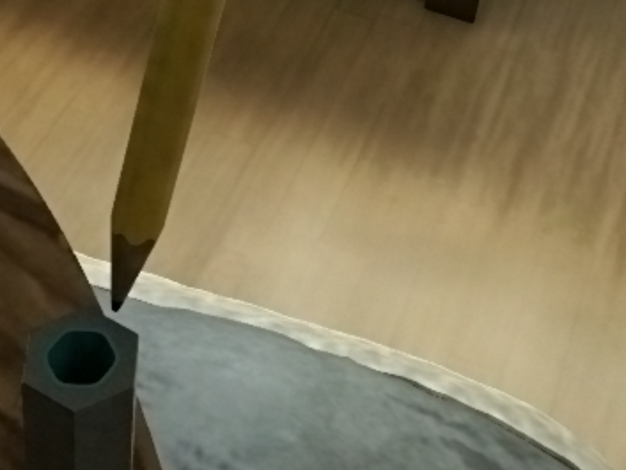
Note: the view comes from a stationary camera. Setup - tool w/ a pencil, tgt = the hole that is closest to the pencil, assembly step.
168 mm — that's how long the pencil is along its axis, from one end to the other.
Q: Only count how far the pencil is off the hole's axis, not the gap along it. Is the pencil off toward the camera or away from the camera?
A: away from the camera

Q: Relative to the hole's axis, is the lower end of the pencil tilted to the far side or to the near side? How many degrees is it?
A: Near side, 5°

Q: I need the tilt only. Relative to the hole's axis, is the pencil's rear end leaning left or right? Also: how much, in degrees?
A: Right, 9°
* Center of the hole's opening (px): (81, 357)
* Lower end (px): (114, 310)
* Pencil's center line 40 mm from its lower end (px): (168, 99)
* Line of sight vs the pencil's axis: 42°
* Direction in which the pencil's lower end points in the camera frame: [-0.25, 0.79, 0.56]
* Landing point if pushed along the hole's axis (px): (114, 314)
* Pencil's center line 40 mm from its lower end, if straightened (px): (120, 117)
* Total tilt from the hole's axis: 10°
